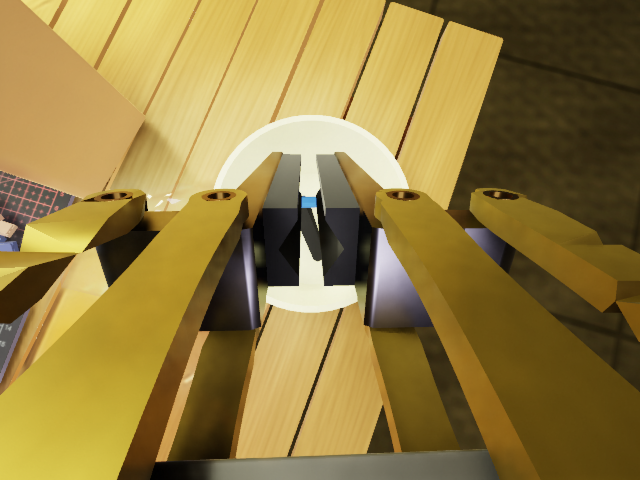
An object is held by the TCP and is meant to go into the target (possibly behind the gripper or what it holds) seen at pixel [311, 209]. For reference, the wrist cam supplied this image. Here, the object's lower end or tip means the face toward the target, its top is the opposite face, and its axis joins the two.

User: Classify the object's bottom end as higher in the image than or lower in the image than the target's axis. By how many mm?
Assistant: 0 mm
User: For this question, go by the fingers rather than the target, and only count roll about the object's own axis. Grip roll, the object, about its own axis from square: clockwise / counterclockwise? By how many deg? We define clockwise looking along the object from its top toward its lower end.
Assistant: Counterclockwise, 0.6°
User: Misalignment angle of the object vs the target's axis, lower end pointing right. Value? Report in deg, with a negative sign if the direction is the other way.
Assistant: -2.3
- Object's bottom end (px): [308, 203]
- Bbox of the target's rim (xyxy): [216, 120, 405, 305]
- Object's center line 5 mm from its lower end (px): [308, 200]
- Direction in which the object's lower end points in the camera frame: [-0.04, 0.13, 0.99]
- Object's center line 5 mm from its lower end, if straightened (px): [308, 200]
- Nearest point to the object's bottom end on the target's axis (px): [310, 204]
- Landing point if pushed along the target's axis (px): [309, 208]
